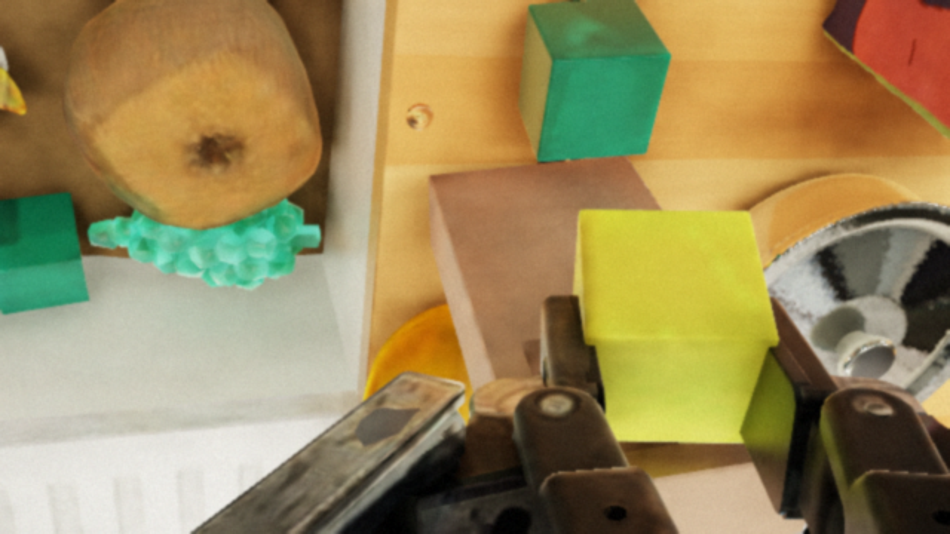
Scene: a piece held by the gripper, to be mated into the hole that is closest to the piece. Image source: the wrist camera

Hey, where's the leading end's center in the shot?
(652, 376)
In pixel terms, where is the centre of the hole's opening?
(624, 385)
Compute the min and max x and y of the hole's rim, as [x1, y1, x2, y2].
[519, 320, 742, 461]
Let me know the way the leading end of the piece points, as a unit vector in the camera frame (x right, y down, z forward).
[0.03, 0.68, 0.73]
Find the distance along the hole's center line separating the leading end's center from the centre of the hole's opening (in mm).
7.8 mm
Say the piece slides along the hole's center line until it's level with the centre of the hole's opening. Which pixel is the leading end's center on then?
(648, 407)
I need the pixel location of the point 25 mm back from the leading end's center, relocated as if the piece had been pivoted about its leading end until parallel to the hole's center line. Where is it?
(668, 269)
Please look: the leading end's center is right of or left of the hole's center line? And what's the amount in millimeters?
right, 5.0 mm
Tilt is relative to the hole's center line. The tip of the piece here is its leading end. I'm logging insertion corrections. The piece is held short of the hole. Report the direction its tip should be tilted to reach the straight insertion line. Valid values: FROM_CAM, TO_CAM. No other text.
TO_CAM
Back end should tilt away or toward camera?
away
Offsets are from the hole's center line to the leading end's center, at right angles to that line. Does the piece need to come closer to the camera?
No.
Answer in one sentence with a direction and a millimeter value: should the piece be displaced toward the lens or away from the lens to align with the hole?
It should be displaced 5.1 mm away from the lens.
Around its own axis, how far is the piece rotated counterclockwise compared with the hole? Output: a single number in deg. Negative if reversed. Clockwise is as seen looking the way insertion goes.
-14
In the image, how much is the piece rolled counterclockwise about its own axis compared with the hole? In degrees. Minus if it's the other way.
-14
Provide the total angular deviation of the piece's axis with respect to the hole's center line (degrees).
11°
